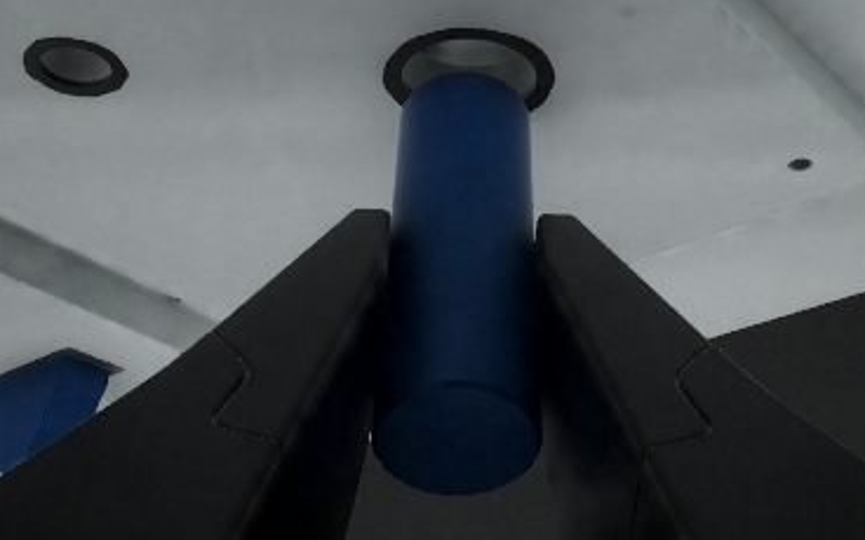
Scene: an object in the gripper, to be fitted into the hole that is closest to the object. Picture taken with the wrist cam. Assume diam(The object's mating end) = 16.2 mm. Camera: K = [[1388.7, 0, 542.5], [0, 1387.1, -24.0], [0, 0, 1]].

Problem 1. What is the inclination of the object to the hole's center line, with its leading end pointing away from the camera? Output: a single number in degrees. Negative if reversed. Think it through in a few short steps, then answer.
If it were straight, the object would be seen about 57° from end-on
It's seen about 38° from end-on
Its rear end leans 57 - 38 = 19° towards the camera, so its leading end points away from the camera
=> 19
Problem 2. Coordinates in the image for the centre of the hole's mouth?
(469,78)
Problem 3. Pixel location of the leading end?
(465,121)
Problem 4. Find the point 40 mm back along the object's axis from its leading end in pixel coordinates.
(459,366)
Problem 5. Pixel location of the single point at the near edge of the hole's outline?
(470,38)
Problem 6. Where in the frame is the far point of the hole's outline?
(468,115)
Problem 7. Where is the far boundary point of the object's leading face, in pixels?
(463,171)
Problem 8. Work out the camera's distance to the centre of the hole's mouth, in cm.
17.8 cm
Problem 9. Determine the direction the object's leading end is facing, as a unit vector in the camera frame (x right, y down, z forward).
[-0.03, -0.53, 0.85]
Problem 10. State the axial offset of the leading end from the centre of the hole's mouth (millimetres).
6.4 mm
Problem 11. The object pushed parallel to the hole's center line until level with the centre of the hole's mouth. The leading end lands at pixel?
(466,79)
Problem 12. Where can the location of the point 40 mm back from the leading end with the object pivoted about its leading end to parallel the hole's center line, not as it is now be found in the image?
(455,438)
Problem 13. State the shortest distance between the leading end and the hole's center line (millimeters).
0.4 mm
